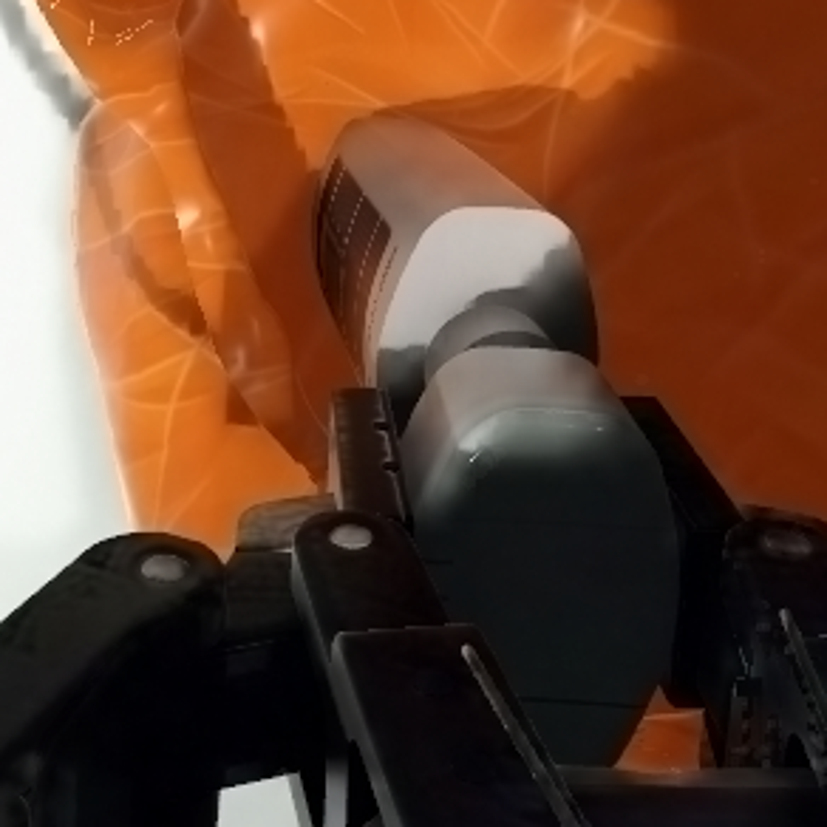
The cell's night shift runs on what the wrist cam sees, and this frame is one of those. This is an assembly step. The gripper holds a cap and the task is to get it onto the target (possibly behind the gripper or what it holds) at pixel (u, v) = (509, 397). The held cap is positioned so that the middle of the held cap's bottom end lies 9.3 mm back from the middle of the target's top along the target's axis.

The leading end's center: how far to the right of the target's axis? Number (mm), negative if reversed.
-2.5
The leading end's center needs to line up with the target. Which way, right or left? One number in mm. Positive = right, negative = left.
2.5
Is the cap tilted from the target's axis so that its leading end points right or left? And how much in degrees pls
4° right
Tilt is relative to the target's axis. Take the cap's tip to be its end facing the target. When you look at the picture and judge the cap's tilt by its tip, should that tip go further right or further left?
The tip should go further left.
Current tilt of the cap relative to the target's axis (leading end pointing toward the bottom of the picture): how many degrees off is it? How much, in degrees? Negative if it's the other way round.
-2
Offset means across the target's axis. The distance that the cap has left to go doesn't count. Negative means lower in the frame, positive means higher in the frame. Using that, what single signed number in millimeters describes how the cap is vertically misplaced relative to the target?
-12.5 mm
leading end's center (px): [506, 521]
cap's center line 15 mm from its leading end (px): [530, 585]
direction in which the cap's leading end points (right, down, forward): [-0.03, -0.20, 0.98]
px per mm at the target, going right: 7.6
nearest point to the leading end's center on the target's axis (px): [529, 424]
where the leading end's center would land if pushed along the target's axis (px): [488, 489]
